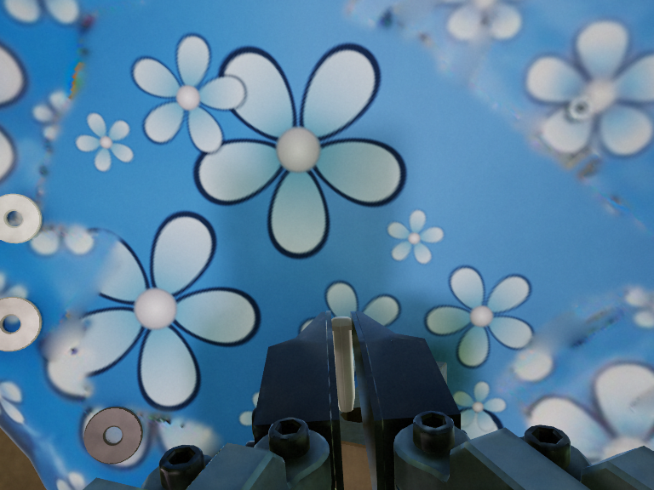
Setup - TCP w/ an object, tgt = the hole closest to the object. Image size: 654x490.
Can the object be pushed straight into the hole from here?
Not yet. Shift the object 3.4 mm to the right and 3.0 mm away from the viewer. Then guide it straight in.
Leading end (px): (346, 409)
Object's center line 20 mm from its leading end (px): (341, 332)
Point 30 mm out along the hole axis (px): (355, 300)
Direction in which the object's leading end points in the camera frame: [0.06, 1.00, 0.07]
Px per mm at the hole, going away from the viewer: 1.6
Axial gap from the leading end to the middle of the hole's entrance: 2.6 mm
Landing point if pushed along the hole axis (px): (346, 419)
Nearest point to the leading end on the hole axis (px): (359, 404)
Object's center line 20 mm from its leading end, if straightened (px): (343, 332)
